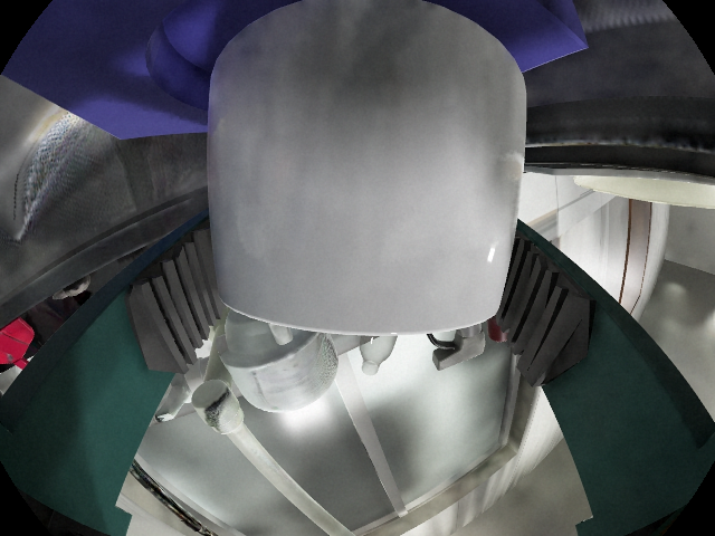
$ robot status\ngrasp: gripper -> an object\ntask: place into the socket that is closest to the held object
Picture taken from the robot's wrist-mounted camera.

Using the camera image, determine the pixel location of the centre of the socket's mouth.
(286, 77)
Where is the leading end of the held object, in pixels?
(367, 106)
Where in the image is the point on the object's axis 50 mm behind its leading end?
(359, 293)
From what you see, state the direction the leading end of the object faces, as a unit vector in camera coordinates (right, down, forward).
[0.05, -1.00, -0.08]
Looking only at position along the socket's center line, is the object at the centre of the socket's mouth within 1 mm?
no
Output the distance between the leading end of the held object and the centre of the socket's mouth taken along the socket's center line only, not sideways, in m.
0.0125 m
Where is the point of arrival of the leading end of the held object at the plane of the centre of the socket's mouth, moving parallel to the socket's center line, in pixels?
(368, 69)
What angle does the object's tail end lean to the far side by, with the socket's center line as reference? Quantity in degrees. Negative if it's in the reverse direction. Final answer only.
-5
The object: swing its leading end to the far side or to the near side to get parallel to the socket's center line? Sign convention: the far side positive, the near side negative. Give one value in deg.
-5
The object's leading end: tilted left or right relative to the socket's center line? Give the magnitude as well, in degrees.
right, 1°
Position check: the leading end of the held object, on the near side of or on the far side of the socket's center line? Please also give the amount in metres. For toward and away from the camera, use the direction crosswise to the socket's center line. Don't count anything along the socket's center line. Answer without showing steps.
near side, 0.0076 m
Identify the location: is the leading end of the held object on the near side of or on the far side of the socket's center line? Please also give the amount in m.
near side, 0.0076 m
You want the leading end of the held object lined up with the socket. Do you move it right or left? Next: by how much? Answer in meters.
left, 0.0238 m
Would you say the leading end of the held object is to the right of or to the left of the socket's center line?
right
